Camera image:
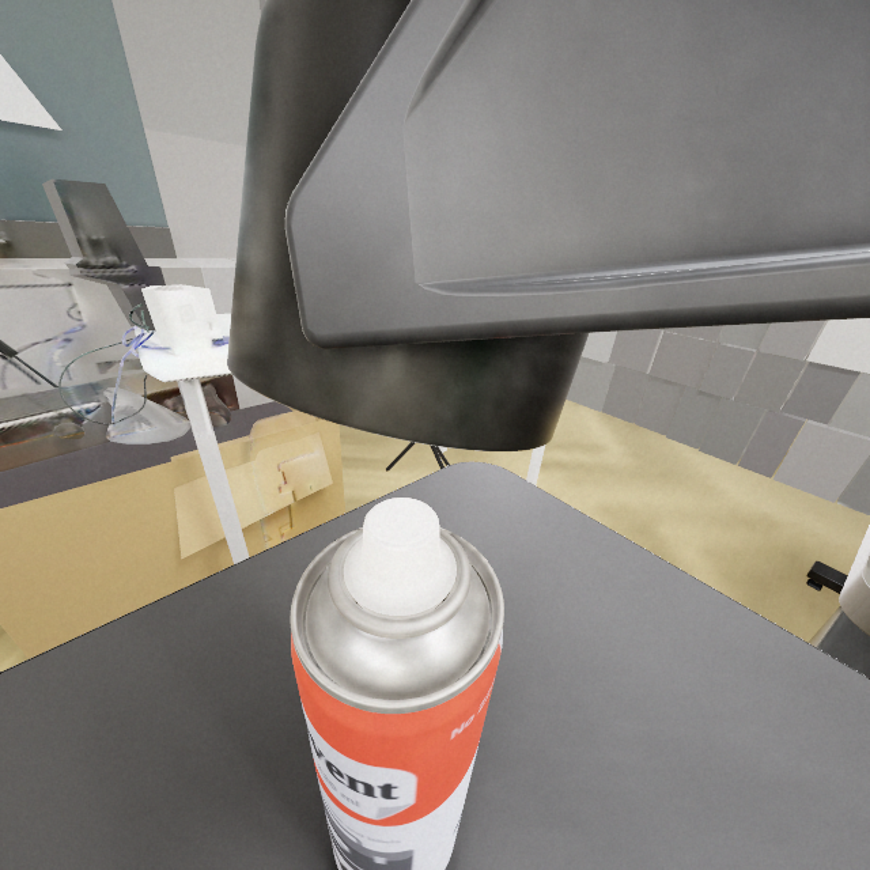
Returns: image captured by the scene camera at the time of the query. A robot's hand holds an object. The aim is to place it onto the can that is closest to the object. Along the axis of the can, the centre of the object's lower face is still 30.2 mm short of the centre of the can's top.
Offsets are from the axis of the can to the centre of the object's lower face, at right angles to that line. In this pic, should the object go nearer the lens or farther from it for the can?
Farther
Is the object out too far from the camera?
No
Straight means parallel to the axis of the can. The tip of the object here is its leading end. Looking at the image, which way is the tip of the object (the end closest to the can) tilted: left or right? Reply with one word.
left
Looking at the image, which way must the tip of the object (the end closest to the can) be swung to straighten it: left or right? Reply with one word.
right
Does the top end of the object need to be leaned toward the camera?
Yes
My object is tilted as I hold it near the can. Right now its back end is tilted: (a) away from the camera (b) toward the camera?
a
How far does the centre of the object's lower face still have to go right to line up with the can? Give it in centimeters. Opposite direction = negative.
0.08
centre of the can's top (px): x=402, y=519
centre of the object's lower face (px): x=400, y=389
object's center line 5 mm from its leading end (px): x=407, y=360
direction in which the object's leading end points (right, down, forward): [-0.24, 0.92, 0.29]
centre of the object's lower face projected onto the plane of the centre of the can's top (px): x=398, y=523
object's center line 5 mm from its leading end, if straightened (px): x=401, y=361
